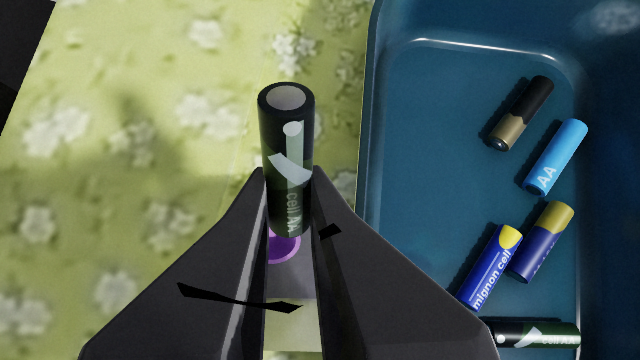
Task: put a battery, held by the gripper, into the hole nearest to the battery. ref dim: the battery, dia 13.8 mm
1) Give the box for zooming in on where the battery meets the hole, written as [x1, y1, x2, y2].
[160, 90, 410, 340]
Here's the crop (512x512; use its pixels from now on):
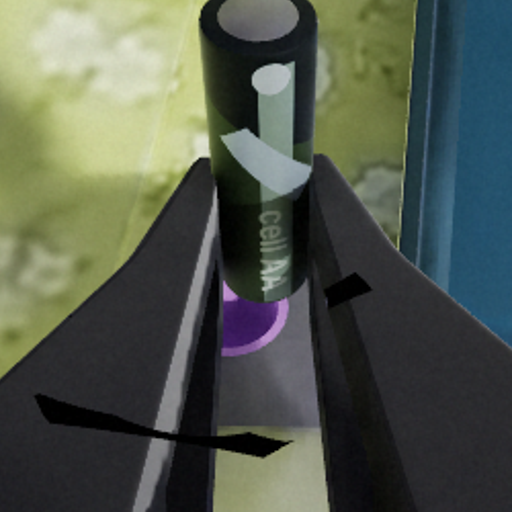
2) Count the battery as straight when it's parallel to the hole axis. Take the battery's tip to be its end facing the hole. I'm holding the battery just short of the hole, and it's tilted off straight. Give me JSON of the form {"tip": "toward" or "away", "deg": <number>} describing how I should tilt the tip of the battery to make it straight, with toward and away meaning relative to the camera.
{"tip": "toward", "deg": 3.9}
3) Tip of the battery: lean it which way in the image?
Right
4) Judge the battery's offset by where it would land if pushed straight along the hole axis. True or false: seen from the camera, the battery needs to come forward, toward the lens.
False
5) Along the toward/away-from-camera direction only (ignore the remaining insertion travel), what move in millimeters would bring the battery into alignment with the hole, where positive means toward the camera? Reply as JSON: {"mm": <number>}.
{"mm": -6.1}
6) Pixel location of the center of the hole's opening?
(231, 308)
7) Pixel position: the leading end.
(265, 273)
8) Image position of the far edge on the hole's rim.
(228, 272)
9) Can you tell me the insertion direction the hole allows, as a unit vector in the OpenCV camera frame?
[0.00, 0.71, 0.70]
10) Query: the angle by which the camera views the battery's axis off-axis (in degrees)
35.8°
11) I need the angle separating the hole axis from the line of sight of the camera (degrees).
37.6°
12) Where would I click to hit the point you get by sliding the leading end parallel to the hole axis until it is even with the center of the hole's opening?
(269, 333)
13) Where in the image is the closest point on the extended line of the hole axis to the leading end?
(224, 248)
